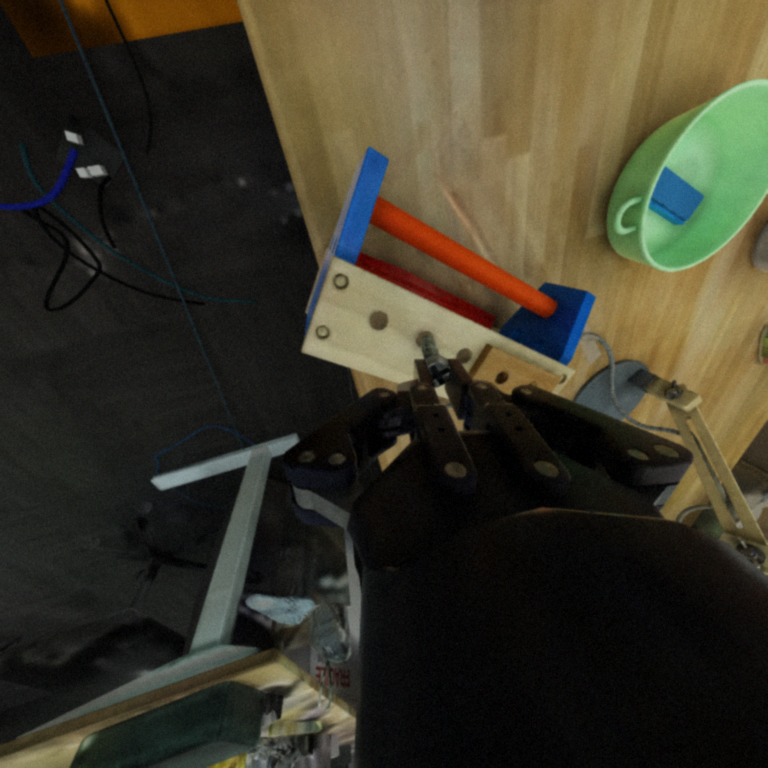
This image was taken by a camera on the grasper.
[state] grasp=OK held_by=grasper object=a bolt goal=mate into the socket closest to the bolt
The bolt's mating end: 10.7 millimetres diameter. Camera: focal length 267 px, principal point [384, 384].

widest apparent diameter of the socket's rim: 18 px
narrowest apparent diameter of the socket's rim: 15 px
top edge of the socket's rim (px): [425, 331]
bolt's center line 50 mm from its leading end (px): [437, 374]
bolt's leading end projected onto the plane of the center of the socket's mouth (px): [424, 337]
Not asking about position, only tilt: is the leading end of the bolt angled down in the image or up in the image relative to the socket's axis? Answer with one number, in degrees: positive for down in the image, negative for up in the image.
-5.0
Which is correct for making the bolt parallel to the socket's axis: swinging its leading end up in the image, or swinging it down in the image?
down
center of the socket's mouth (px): [425, 339]
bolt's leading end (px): [426, 339]
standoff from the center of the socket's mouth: 5 mm
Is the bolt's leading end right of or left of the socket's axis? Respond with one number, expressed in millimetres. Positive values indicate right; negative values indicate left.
-1
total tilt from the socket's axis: 12.8 degrees
